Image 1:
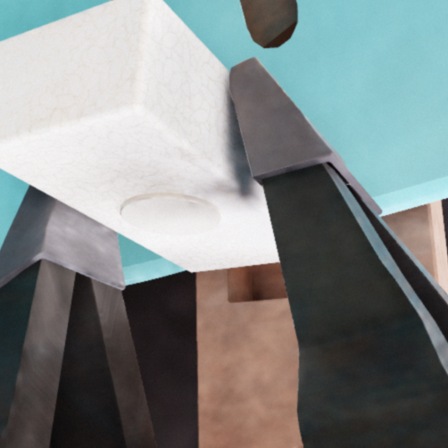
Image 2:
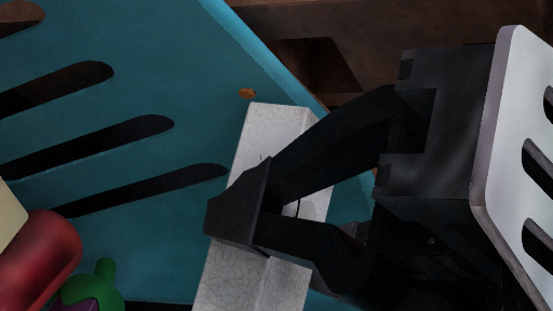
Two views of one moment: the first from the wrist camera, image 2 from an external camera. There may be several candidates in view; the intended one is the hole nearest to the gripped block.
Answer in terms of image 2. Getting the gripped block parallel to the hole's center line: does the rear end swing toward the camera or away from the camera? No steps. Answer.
Toward
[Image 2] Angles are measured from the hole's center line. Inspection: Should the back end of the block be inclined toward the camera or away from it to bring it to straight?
The back end should be inclined 9° toward the camera.
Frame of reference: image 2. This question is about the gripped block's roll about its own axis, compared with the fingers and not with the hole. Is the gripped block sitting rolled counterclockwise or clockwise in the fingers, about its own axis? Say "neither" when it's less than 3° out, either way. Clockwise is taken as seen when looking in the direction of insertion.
Clockwise
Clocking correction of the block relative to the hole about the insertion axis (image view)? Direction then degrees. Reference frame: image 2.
CCW 2 deg
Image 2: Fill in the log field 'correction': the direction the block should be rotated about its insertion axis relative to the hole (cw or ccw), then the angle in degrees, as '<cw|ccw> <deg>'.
ccw 2
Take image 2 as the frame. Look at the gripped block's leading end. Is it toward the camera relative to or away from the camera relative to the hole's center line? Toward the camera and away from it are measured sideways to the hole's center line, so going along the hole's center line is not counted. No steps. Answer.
Away
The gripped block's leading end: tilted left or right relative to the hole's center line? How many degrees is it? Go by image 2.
Right, 3°
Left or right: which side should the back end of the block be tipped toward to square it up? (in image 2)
Right
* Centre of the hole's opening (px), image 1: (289, 255)
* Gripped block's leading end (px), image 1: (255, 223)
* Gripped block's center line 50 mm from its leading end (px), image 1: (126, 125)
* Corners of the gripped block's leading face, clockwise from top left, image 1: (195, 193), (323, 169), (323, 258), (190, 273)
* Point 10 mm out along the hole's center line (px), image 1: (276, 247)
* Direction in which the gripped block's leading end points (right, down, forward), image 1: [0.51, 0.33, 0.79]
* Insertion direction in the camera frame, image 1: [0.41, 0.24, 0.88]
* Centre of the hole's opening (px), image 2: (317, 66)
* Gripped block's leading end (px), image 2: (298, 124)
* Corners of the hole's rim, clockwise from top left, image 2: (268, 39), (330, 36), (364, 92), (305, 94)
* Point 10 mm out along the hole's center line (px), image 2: (312, 93)
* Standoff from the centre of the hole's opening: 20.4 mm
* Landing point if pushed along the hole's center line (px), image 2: (309, 69)
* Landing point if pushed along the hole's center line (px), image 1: (282, 243)
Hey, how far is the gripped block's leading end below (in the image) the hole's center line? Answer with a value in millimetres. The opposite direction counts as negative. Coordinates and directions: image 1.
-3.5
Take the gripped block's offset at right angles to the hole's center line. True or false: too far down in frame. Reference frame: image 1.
False
